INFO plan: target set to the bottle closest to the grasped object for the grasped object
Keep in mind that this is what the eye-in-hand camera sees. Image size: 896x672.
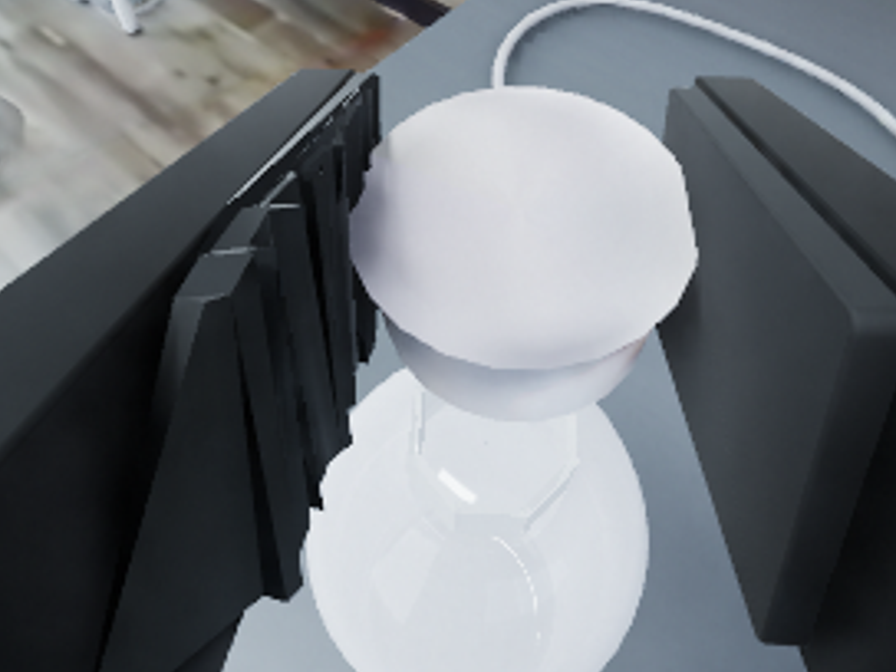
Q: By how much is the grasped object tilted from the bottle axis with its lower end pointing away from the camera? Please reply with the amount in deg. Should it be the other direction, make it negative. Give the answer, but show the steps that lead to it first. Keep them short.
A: If it were straight, the grasped object would be seen about 31° from end-on
It's seen about 30° from end-on
Its top leans 31 - 30 = 1° toward the camera, so its lower end points away from the camera
So: 1
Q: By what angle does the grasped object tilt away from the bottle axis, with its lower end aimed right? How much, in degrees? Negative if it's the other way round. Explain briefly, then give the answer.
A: Lower end at (516,290)
10 mm back along its center line: (519,243)
If it were straight, that would be at (524,242)
The difference has a component of 5.4 px left
At about 9.4 px/mm, that's 5.4 / 9.4 = 0.6 mm
Its top leans asin(0.6 / 10) = 3° that way, so its lower end points right
So: 3
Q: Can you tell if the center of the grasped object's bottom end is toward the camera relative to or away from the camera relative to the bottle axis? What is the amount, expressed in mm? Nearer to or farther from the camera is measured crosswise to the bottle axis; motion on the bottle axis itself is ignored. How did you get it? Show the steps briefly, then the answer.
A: Lower end at (516,290), bottle at (494,425)
Gap along the axis ≈ 29.5 mm
Pushed straight on, it lands at (499,389)
Its miss has a component of 35.3 px away from the camera
Scale that way ≈ 6.45 px/mm
Offset = 35.3 / 6.45 = 5.5 mm
So: away, 5.5 mm
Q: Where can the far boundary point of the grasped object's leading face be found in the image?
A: (534,189)
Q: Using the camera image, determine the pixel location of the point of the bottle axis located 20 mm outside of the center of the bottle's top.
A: (504,367)
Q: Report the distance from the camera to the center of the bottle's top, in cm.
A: 10.4 cm
